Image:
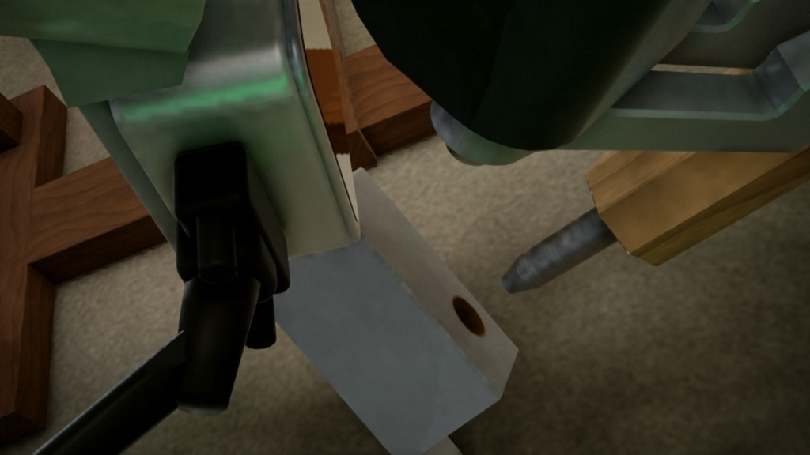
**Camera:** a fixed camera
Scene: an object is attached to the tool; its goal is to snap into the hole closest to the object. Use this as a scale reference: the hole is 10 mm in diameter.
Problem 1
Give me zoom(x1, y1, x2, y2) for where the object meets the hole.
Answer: zoom(370, 200, 580, 410)
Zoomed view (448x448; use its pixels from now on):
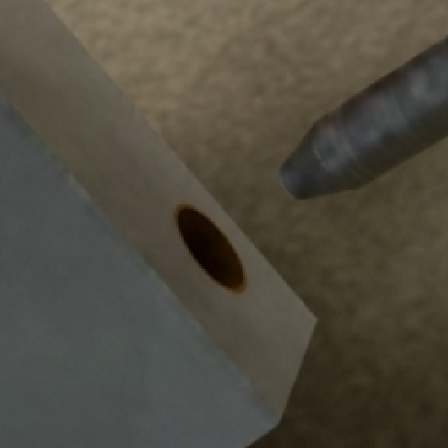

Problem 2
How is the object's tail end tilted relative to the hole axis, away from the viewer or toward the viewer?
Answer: Toward

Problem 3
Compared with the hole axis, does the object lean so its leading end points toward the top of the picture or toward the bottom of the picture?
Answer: Up

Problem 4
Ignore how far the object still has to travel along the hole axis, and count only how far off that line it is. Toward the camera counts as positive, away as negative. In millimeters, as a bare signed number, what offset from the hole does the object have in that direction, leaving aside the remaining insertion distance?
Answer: 5.7

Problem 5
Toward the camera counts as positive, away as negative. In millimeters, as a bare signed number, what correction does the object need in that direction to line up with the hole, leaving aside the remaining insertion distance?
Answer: -5.7

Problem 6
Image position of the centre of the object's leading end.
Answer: (292, 183)

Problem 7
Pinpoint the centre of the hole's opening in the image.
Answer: (210, 248)

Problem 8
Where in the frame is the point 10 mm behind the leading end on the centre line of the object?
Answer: (370, 135)

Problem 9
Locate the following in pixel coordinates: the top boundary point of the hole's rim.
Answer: (181, 209)

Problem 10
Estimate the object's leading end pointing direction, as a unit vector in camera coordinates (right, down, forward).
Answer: [-0.68, 0.49, 0.54]

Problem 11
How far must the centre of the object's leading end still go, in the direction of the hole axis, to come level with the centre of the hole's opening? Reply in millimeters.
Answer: 13.2 mm

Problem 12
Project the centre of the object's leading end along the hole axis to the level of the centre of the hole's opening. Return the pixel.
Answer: (192, 258)
